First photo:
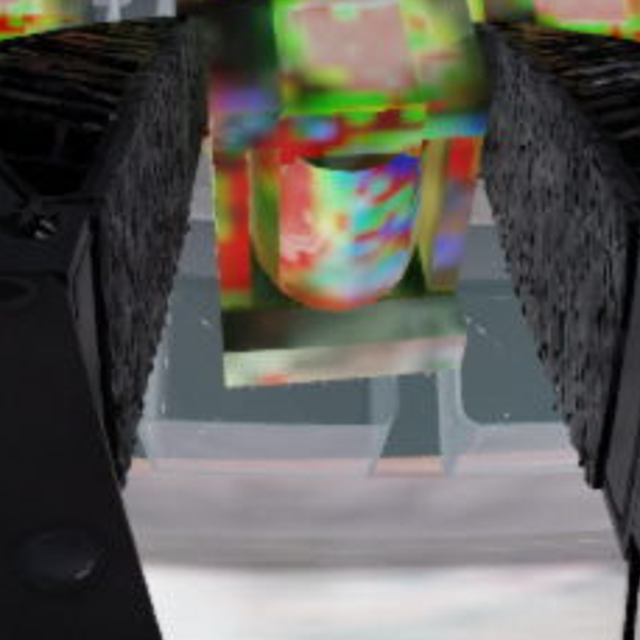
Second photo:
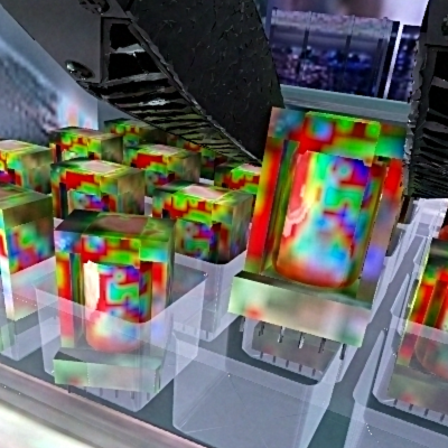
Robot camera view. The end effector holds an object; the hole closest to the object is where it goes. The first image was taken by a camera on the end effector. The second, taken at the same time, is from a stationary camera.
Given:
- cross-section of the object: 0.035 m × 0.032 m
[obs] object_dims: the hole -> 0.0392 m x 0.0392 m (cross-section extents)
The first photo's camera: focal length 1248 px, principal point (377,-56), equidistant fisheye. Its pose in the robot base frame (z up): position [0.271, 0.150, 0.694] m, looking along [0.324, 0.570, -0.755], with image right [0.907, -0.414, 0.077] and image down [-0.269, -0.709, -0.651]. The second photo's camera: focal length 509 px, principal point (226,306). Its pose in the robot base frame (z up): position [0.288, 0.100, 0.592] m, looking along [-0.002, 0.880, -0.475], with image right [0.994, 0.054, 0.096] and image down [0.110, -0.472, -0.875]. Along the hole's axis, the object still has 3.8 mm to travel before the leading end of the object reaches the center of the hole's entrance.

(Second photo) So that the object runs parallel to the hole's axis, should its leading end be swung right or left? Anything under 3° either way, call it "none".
none
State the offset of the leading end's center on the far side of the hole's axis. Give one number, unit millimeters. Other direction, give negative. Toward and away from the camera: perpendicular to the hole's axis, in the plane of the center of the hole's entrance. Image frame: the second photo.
-3.3
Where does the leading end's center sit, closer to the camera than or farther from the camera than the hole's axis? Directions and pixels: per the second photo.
closer
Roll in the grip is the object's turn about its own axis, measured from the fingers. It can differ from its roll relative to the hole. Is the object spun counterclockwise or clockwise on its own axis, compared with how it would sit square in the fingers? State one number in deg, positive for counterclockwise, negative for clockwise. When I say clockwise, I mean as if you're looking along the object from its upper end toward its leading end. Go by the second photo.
+6
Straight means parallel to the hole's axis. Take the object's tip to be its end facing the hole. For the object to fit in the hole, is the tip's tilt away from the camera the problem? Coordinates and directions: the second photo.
No
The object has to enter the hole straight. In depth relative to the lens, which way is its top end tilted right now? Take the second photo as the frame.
Away from the lens
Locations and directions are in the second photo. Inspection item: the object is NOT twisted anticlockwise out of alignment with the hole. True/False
False
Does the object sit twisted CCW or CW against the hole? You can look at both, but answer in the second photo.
It sits twisted 6° CCW.
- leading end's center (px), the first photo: (328,293)
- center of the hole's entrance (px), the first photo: (263,298)
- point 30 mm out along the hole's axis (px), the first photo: (263,203)
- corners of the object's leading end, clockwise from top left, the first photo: (233,216), (399,205), (431,375), (247,390)
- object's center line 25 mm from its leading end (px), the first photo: (334,189)
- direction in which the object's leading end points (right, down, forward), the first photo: [-0.06, 0.76, 0.64]
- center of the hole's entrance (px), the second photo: (268,325)
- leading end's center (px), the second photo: (301,325)
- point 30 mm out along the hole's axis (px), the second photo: (284,223)
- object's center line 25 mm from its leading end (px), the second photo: (322,234)
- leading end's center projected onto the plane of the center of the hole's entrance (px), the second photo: (299,337)
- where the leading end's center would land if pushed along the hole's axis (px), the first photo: (326,304)
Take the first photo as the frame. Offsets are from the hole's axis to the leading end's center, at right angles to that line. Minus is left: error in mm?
9.5 mm
